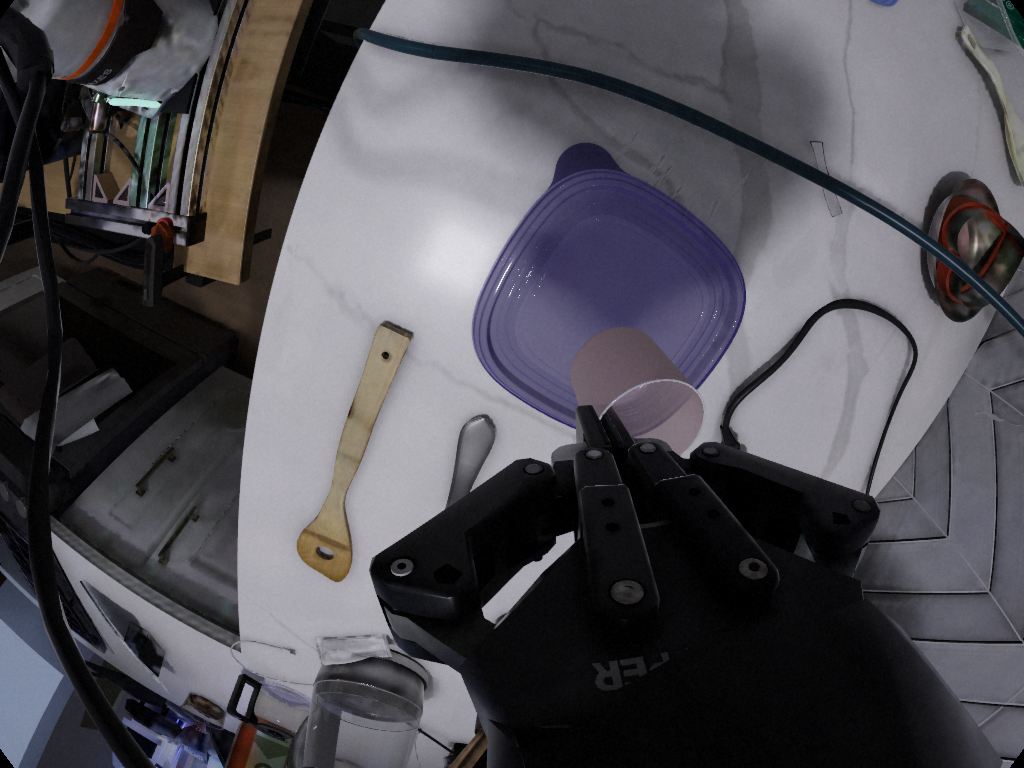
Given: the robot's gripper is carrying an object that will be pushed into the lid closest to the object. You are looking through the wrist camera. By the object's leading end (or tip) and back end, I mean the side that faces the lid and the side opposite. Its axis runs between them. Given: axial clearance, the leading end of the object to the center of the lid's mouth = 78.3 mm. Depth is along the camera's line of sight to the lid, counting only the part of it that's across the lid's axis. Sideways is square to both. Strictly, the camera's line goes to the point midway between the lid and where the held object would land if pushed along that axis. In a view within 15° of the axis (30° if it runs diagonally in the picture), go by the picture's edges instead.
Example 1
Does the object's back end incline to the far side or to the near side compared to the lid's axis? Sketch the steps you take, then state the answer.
If it were straight, the object would be seen about 27° from end-on
It's seen about 37° from end-on
Its back end leans 37 - 27 = 10° to the far side, so its leading end points to the near side
Final answer: Far side

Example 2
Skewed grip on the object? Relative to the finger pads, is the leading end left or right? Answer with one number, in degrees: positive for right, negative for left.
-5

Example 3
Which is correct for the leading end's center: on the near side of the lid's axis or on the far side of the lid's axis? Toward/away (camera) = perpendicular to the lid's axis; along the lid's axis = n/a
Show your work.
Leading end at (614, 366), lid at (618, 321)
Gap along the axis ≈ 78.3 mm
Pushed straight in, it lands at (589, 315)
Its miss has a component of 20.1 px to the near side
Scale that way ≈ 1.46 px/mm
Offset = 20.1 / 1.46 = 13.8 mm
Final answer: Near side

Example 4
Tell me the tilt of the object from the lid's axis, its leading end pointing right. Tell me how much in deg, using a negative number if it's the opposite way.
-2
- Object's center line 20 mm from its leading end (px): (628, 390)
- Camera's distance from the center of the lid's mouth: 28.3 cm
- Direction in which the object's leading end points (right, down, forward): [-0.11, -0.55, 0.83]
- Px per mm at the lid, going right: 1.5
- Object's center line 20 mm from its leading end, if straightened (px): (623, 385)
